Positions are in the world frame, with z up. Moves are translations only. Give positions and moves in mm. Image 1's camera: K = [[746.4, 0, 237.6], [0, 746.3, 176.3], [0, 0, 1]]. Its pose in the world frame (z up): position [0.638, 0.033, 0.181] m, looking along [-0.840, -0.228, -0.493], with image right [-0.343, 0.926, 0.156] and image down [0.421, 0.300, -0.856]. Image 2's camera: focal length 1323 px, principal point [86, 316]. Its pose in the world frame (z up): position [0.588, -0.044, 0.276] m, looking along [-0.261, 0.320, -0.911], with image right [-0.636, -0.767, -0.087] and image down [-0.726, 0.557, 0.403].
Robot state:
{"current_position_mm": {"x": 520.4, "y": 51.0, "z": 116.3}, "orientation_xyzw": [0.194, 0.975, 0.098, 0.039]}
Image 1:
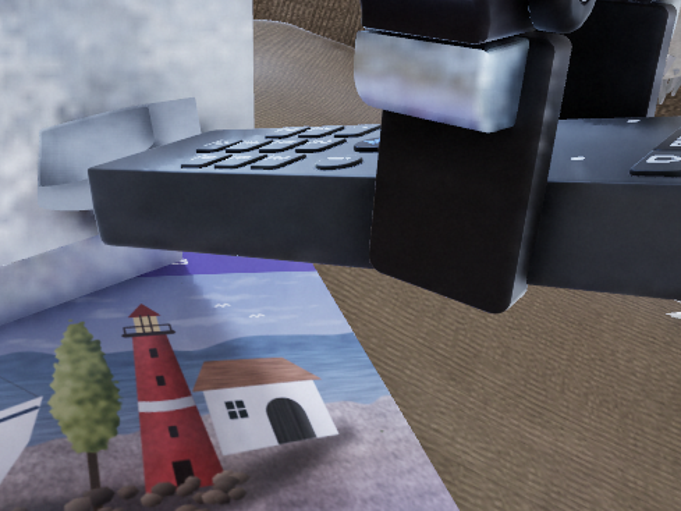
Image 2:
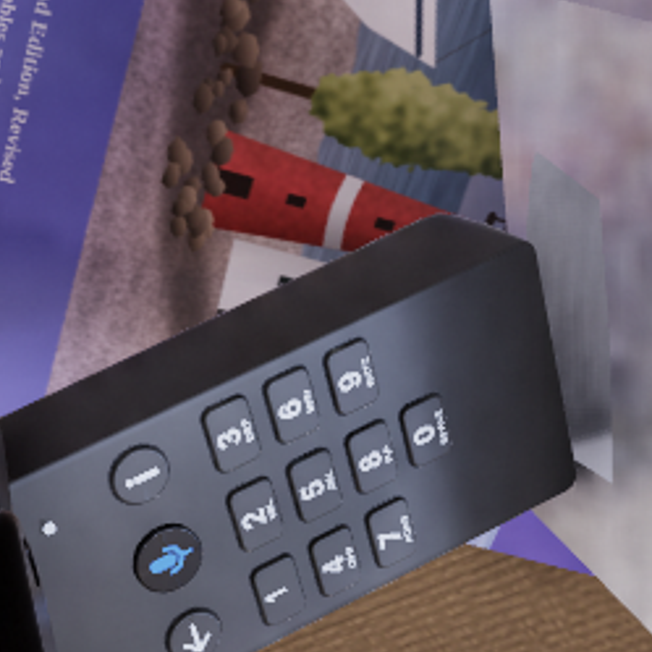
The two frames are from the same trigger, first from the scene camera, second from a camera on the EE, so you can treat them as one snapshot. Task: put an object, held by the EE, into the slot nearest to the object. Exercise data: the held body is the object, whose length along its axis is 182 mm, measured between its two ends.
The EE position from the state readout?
{"x": 520.4, "y": 51.0, "z": 116.3}
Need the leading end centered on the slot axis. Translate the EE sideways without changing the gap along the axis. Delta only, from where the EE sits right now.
{"x": 4.7, "y": -5.4, "z": 9.3}
